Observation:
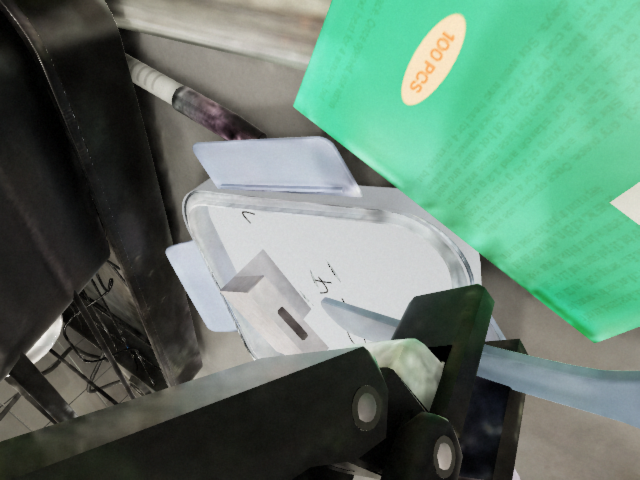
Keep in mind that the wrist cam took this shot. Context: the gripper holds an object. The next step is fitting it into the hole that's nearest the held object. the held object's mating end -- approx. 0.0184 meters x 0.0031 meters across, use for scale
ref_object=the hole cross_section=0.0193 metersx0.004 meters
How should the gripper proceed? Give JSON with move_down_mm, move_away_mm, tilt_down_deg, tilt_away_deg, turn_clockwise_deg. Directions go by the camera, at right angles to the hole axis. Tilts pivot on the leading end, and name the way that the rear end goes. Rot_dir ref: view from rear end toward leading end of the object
{"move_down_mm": 7.1, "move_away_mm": -0.4, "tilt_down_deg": -4, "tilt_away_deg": 0, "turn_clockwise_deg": 1}
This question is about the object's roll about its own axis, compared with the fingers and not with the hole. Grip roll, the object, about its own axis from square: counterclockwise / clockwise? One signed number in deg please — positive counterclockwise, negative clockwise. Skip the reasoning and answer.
4.1
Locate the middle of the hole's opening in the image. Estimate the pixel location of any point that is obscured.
[292, 323]
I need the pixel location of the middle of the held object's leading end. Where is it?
[329, 312]
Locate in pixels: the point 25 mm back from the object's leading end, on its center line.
[364, 322]
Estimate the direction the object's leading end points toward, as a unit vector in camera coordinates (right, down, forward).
[-0.45, 0.02, 0.89]
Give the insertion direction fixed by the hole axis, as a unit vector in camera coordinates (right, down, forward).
[-0.47, 0.09, 0.88]
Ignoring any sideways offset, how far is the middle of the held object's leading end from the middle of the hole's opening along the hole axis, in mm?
32 mm
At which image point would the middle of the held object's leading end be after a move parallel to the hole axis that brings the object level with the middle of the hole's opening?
[296, 308]
